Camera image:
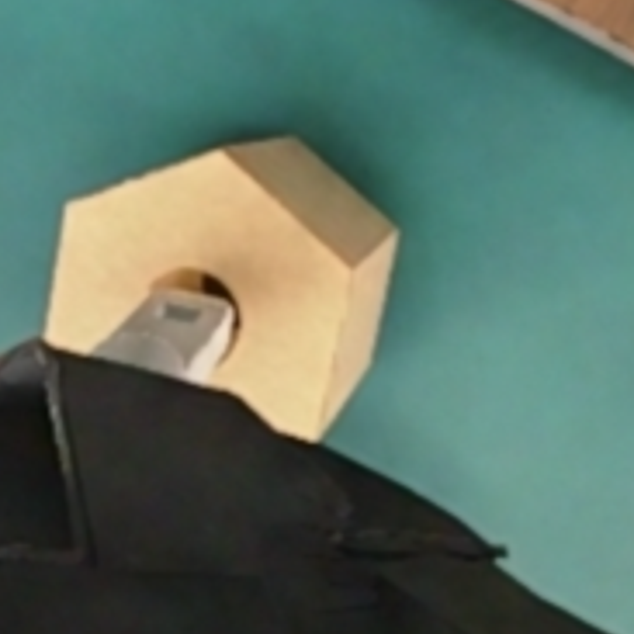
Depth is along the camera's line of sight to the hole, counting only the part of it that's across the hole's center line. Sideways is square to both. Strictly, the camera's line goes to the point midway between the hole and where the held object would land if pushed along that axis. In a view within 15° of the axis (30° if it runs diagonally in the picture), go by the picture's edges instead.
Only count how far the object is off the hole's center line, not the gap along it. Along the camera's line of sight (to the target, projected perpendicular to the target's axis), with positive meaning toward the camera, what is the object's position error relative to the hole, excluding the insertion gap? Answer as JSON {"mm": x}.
{"mm": 2.6}
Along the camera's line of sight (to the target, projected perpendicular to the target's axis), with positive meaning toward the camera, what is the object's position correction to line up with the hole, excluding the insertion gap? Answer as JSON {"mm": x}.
{"mm": -2.6}
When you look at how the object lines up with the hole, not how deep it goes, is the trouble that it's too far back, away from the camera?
No
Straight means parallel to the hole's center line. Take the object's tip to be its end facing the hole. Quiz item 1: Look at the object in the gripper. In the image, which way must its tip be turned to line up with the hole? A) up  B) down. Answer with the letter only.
B
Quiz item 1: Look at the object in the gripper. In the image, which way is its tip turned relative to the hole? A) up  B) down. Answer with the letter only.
A
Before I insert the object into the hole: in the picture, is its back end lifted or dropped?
Dropped
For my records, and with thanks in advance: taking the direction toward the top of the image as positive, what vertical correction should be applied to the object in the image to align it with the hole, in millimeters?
-0.9 mm
